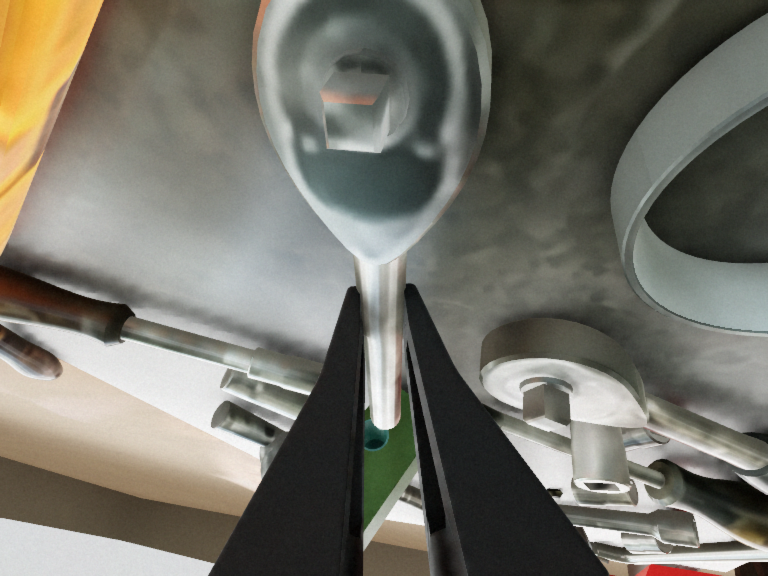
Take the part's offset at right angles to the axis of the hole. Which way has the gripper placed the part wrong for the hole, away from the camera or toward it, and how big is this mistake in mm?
Toward the camera, 5.2 mm.

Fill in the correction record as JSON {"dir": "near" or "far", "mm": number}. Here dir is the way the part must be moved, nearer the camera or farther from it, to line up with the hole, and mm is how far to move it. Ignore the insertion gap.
{"dir": "far", "mm": 5.2}

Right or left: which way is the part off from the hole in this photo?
It's off to the right.

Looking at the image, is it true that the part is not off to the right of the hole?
No

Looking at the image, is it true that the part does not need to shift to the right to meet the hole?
Yes

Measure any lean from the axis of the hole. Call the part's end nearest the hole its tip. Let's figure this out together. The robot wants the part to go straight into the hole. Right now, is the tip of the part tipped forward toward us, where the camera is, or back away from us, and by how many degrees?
Forward toward us, 6 degrees.

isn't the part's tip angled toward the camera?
yes

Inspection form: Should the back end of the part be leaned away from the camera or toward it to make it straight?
The back end should be leaned 6° toward the camera.
